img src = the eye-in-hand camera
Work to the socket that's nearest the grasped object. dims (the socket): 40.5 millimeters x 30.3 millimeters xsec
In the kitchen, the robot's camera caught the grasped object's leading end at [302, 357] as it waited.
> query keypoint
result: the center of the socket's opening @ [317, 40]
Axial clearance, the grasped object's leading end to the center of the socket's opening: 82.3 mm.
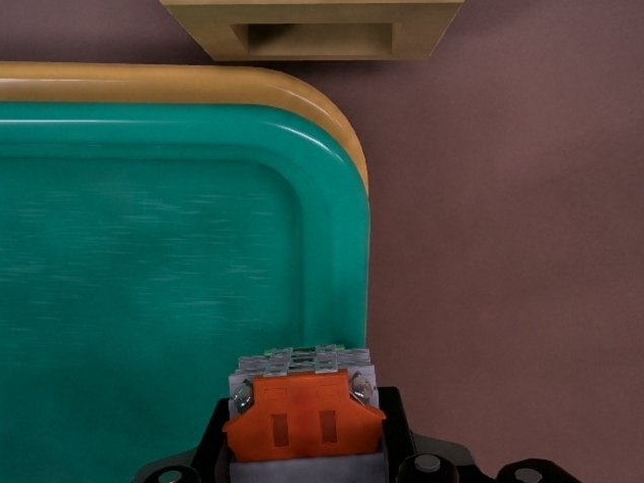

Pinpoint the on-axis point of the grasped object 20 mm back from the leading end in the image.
[308, 431]
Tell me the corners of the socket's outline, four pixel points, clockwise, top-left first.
[228, 23], [402, 22], [391, 54], [248, 55]
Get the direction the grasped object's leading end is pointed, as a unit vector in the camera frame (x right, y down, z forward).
[-0.07, -1.00, -0.06]
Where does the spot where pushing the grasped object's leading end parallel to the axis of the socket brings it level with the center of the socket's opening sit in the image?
[302, 38]
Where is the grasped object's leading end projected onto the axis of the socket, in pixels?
[317, 355]
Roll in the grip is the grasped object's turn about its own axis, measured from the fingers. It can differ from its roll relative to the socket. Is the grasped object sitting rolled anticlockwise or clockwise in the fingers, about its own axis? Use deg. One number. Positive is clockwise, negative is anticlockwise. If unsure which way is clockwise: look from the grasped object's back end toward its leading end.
+1
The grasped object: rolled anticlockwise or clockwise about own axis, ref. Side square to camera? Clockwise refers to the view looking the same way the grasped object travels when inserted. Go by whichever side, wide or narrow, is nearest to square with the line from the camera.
anticlockwise
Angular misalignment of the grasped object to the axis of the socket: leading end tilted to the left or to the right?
left
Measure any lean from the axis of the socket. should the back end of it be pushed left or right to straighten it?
left
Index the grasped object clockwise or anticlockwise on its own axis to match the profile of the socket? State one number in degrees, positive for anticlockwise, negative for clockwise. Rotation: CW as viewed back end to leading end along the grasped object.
+2
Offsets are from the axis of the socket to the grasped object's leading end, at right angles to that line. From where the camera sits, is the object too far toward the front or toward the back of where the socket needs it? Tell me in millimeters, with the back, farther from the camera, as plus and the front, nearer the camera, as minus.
-1.8 mm
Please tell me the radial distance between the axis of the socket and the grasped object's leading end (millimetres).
4.4
